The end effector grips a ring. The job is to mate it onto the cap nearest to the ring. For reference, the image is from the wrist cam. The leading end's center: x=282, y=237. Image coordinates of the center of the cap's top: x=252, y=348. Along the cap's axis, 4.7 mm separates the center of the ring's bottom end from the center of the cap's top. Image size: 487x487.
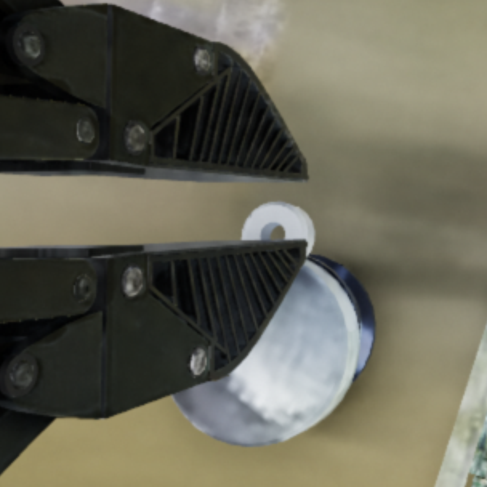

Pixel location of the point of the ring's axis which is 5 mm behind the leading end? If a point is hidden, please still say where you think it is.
x=272, y=234
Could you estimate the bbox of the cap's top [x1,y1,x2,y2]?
[159, 252, 346, 447]
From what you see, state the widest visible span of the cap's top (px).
198 px
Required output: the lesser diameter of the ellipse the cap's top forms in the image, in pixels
185 px
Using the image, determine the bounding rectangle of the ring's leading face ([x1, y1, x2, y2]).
[249, 204, 314, 270]
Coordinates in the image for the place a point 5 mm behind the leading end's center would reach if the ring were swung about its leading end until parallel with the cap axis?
x=272, y=236
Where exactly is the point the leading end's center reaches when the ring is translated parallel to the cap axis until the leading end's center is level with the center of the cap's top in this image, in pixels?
x=290, y=237
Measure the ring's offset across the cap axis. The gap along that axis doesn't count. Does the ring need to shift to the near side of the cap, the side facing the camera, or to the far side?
far
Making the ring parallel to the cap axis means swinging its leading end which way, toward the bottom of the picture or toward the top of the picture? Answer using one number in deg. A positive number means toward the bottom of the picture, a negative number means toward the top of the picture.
-3.4
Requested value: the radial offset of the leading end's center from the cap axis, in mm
27.7 mm
